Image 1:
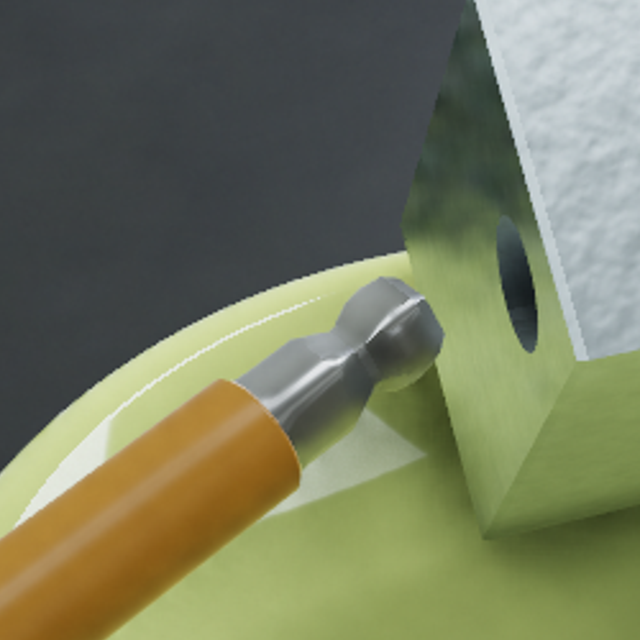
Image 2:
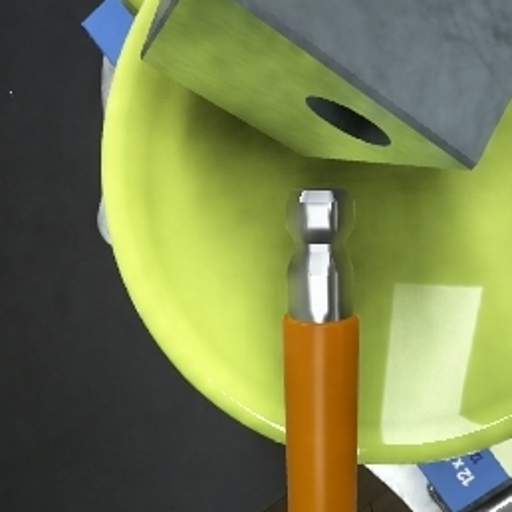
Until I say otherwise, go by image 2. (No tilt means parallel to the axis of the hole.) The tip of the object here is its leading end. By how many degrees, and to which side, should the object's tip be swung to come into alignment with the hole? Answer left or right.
26 degrees, right
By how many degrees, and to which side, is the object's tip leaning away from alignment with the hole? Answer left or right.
26 degrees, left
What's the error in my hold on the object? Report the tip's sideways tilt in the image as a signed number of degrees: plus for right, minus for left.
-26°
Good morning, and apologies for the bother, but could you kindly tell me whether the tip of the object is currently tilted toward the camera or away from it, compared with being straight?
Toward
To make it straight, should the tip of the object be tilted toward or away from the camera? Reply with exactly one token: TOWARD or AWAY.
AWAY
